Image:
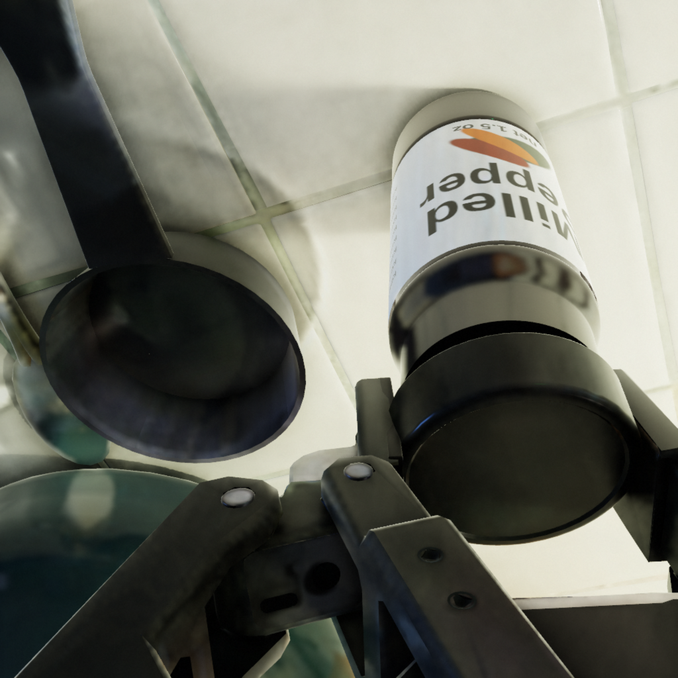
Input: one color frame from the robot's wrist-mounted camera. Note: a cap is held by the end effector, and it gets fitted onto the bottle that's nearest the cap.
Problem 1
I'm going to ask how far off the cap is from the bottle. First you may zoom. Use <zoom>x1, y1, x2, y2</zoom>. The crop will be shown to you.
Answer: <zoom>270, 210, 650, 590</zoom>
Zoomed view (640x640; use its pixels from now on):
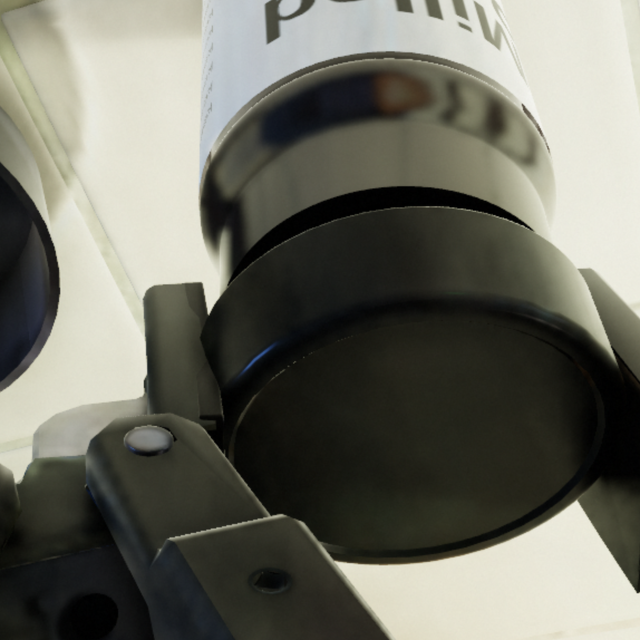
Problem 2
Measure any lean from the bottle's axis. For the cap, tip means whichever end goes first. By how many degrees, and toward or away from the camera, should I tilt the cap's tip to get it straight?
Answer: 4 degrees, away from the camera.
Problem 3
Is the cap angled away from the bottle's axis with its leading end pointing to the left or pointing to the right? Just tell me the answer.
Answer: left
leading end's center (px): (392, 351)
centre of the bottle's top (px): (391, 323)
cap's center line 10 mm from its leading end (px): (407, 420)
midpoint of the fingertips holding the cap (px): (363, 344)
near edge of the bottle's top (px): (371, 187)
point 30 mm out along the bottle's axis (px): (421, 530)
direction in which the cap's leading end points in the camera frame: [-0.01, -0.67, 0.75]
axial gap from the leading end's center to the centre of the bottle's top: 4.3 mm
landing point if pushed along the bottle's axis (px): (389, 326)
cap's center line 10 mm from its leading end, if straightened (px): (401, 416)
